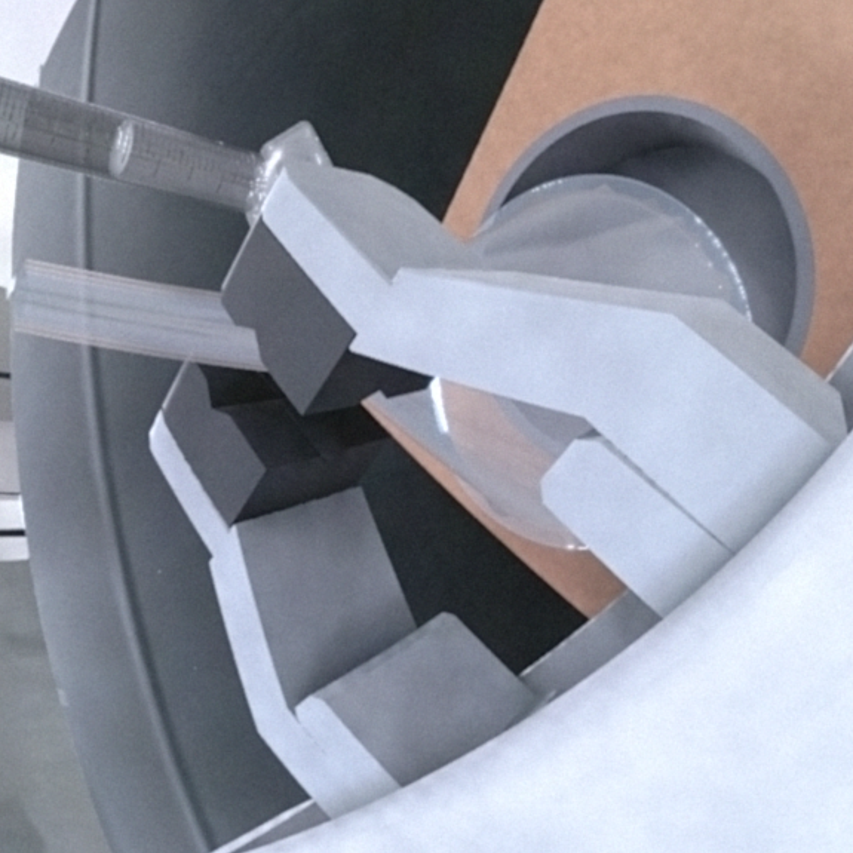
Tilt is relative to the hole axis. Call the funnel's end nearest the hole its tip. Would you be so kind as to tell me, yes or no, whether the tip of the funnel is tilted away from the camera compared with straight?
No
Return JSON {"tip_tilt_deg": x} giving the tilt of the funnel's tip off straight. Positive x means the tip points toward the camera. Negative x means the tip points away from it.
{"tip_tilt_deg": 2}
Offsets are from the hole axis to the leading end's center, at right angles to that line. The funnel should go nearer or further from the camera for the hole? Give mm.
Further, 1 mm.
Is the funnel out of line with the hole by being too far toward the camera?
Yes
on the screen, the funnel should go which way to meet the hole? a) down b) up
b
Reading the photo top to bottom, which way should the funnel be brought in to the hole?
Toward the top
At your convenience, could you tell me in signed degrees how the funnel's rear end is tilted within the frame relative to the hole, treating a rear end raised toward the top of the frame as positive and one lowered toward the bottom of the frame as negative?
+2°
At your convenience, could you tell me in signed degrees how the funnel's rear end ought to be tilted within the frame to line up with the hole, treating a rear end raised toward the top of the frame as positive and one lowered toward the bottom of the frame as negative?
-2°
